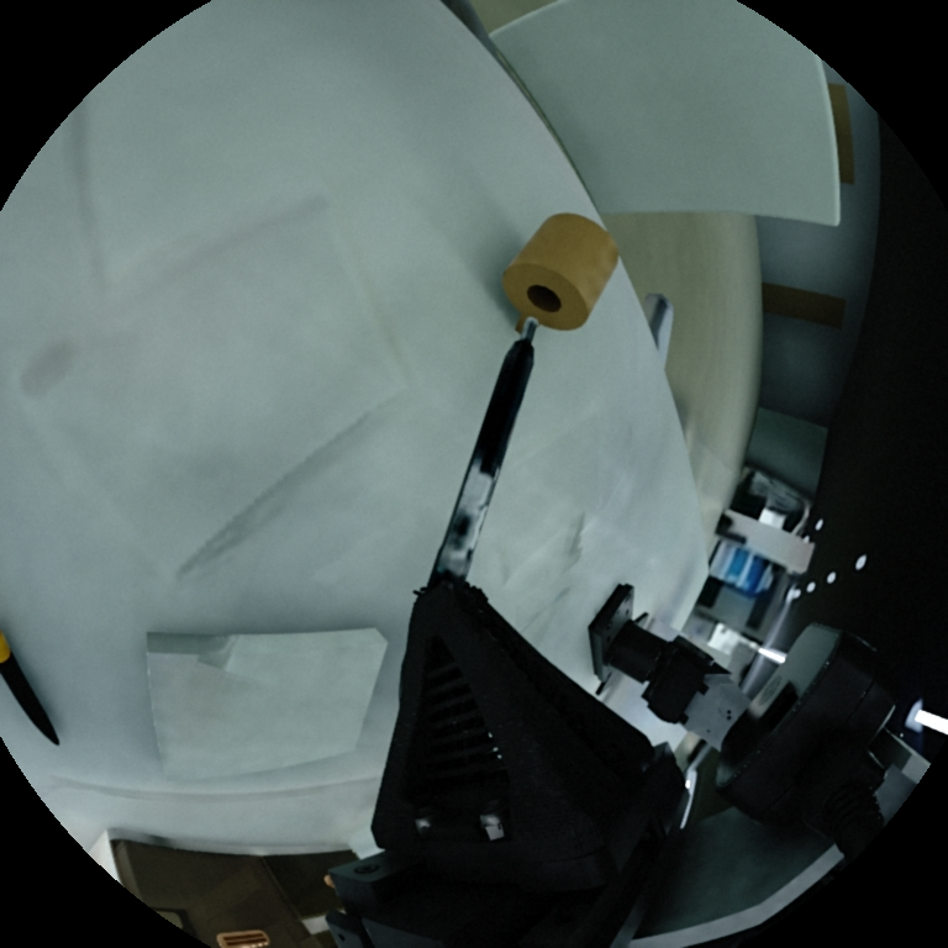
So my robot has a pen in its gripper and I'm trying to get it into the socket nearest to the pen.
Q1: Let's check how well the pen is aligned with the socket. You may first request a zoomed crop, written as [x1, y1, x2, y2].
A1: [460, 290, 610, 440]
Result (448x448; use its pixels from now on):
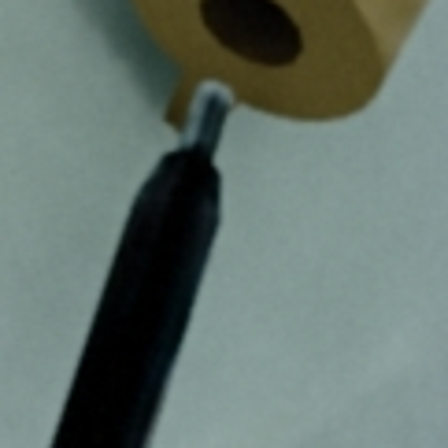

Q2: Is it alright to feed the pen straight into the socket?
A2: No. Swing the pen's back end 12° left, pivoting on its leading end. Then push it straight in.

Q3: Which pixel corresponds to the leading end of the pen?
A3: [214, 92]

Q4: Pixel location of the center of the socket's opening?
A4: [250, 26]

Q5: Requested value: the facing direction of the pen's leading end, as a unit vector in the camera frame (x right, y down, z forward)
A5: [0.31, -0.94, 0.15]

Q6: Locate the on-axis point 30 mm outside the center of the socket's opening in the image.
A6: [135, 204]

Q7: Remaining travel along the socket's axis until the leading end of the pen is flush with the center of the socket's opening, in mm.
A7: 10.4 mm

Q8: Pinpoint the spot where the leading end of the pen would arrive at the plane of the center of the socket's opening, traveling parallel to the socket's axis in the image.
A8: [251, 36]

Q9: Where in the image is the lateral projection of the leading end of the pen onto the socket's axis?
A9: [213, 83]
